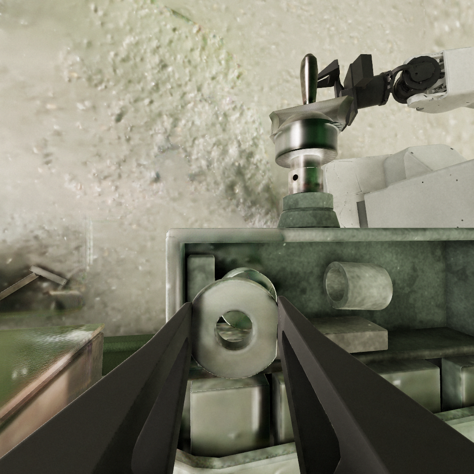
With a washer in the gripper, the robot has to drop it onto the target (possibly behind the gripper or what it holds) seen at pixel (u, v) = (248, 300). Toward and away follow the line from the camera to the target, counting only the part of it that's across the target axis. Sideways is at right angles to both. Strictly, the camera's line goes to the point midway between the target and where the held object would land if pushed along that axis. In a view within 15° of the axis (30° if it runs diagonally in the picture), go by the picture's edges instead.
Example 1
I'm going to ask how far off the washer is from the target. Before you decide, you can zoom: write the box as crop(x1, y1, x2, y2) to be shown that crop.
crop(130, 240, 320, 430)
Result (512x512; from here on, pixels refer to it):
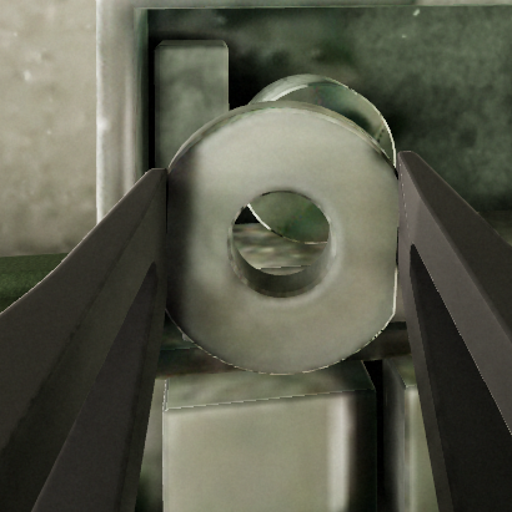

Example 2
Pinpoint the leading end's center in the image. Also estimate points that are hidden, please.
(281, 226)

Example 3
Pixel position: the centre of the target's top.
(318, 164)

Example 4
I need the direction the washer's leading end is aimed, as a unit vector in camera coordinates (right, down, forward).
[-0.01, -0.05, 1.00]

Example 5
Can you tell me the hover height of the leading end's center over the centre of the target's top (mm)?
41.7

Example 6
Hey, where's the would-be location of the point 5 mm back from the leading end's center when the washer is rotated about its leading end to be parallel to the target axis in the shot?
(284, 236)

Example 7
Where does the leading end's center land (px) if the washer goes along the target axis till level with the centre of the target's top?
(259, 165)

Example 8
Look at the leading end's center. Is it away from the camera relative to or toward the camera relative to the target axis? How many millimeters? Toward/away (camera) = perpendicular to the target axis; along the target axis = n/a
7.2 mm toward

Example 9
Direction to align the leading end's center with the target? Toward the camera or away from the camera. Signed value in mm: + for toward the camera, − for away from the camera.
-7.2

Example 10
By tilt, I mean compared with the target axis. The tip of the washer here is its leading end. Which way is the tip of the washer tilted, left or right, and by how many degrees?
Right, 8 degrees

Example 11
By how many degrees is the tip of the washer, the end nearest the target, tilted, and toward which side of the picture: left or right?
8° to the right

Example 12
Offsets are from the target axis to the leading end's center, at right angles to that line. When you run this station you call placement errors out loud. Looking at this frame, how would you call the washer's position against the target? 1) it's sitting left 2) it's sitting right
1
